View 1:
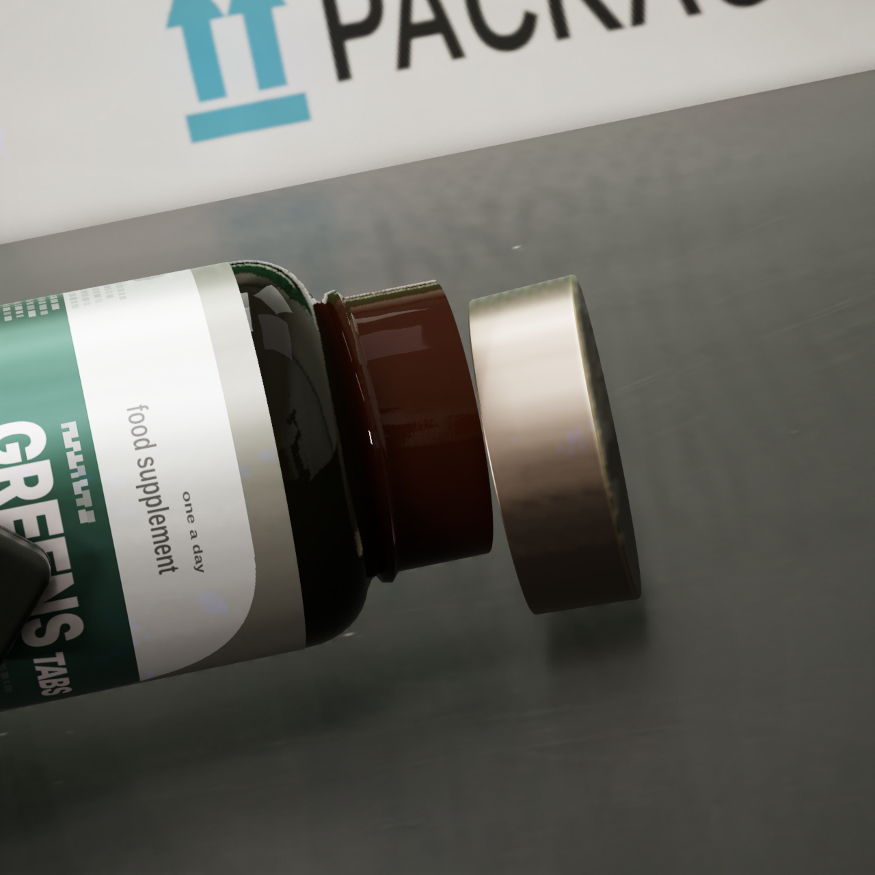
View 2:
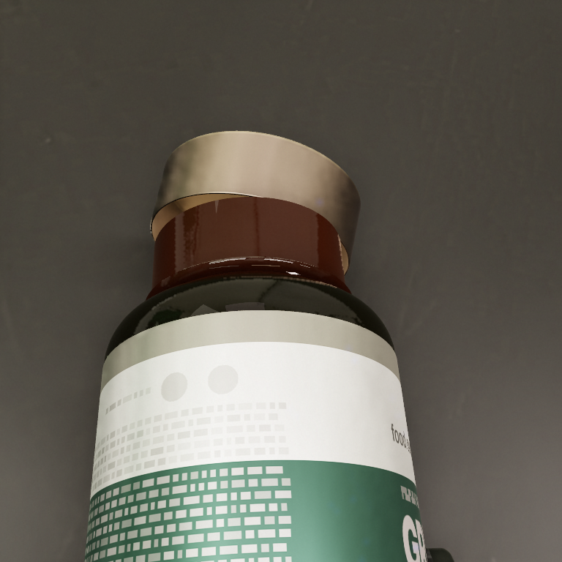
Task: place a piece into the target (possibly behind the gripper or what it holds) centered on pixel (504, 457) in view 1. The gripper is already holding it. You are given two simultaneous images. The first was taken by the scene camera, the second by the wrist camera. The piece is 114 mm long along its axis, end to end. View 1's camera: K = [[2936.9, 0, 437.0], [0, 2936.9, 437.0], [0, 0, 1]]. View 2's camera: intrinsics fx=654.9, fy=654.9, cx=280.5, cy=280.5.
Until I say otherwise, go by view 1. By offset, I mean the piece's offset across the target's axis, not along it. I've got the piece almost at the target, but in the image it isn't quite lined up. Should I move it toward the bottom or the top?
bottom
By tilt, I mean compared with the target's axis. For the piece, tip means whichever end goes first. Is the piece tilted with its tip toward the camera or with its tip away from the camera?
It's tilted 13° with its tip away from the camera.
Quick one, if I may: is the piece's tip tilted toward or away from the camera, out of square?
Away
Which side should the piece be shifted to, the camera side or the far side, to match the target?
The far side, 3.5 mm.
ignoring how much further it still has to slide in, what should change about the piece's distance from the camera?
make it farther
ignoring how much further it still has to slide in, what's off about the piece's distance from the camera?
it's too close
